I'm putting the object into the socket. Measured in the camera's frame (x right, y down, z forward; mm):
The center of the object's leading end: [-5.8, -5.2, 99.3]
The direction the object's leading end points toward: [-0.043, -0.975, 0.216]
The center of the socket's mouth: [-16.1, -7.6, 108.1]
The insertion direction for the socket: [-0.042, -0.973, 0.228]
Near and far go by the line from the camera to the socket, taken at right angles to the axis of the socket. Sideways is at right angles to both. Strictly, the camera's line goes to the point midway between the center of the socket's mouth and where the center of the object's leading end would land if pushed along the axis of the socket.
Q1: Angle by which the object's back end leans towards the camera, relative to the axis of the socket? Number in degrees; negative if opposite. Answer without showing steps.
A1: -1
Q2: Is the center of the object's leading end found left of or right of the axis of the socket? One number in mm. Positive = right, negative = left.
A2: 9
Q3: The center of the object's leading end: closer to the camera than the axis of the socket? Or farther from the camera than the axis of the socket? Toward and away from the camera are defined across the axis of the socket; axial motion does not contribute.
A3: Closer
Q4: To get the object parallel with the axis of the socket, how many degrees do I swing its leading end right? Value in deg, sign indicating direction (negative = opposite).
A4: 0
